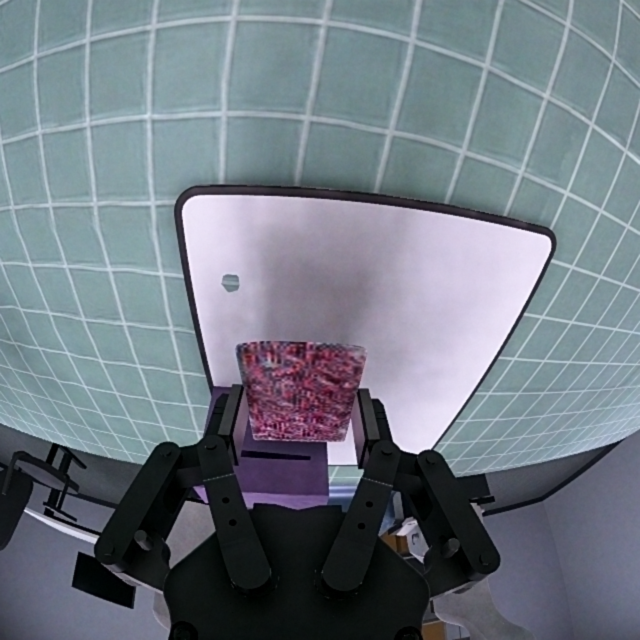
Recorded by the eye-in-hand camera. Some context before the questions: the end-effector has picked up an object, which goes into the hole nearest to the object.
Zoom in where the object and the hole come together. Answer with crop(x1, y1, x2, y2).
crop(150, 290, 420, 560)
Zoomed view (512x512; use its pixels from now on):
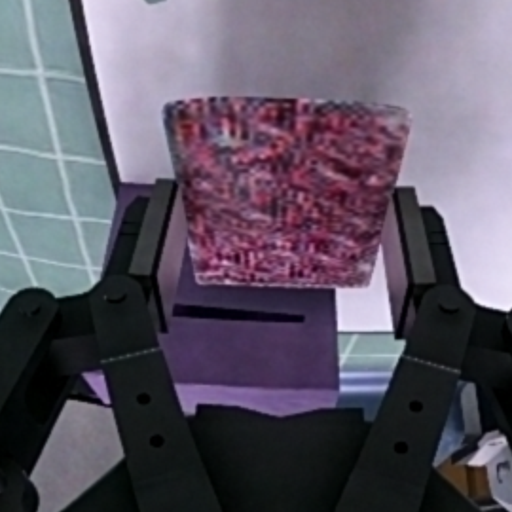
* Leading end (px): x=282, y=286
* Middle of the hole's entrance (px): x=219, y=313
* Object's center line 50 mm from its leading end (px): x=284, y=199
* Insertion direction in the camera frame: [-0.07, 0.76, 0.65]
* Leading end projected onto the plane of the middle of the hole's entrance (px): x=281, y=310
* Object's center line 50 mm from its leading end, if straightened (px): x=287, y=199
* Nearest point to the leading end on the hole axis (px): x=215, y=288
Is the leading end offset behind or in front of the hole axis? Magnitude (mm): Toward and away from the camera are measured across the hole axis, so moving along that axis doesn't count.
Behind, 0.1 mm
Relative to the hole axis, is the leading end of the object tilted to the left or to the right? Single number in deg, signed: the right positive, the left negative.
+1
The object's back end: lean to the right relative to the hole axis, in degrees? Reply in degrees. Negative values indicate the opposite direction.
-1
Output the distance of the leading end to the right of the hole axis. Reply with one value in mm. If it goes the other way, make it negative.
+22.3
